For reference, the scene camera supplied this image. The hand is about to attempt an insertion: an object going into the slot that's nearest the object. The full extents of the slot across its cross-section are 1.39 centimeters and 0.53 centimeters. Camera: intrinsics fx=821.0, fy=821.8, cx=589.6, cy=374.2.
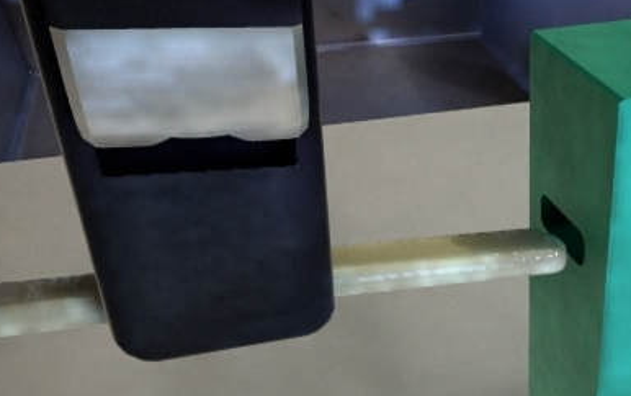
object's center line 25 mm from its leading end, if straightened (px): x=382, y=287
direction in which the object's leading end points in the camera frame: [0.89, -0.16, 0.43]

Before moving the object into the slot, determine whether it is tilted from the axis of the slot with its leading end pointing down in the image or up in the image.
down

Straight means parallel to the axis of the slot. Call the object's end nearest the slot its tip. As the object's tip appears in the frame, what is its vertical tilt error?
Tip tilted down
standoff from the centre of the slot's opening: 1 mm
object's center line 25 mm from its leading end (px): x=378, y=265
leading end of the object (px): x=560, y=247

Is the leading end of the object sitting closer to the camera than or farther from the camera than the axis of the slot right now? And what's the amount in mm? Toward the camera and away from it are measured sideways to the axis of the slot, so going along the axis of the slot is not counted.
1 mm closer

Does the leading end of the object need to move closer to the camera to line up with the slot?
no
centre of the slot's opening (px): x=561, y=229

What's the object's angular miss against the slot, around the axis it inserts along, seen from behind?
12 degrees counterclockwise

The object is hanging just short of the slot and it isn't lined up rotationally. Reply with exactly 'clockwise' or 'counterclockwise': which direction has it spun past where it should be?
counterclockwise
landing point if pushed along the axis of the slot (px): x=569, y=245

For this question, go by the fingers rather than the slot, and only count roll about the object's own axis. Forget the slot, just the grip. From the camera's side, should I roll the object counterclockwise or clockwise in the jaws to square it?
clockwise

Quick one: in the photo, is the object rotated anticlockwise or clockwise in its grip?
It's rotated anticlockwise in its grip.

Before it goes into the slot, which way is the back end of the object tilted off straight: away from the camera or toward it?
The back end is tilted 2° toward the camera.
